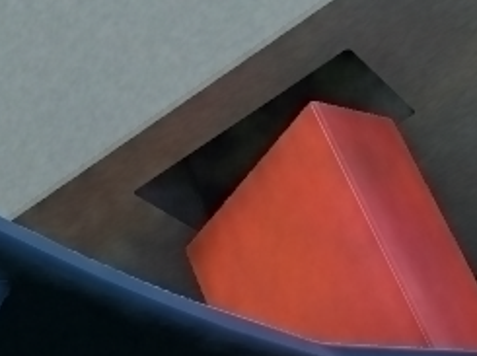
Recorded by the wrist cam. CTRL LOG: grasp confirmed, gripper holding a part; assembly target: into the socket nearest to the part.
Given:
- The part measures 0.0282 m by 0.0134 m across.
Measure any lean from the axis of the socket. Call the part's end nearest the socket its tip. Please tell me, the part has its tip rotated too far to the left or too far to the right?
Too far to the left.
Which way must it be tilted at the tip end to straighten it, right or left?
right
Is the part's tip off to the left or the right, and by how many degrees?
The left, 4°
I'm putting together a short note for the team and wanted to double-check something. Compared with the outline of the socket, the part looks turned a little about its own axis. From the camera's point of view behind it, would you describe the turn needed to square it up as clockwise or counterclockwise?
Clockwise
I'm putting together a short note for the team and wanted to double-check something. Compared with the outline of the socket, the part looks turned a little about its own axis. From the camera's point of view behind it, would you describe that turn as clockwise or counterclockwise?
Counterclockwise
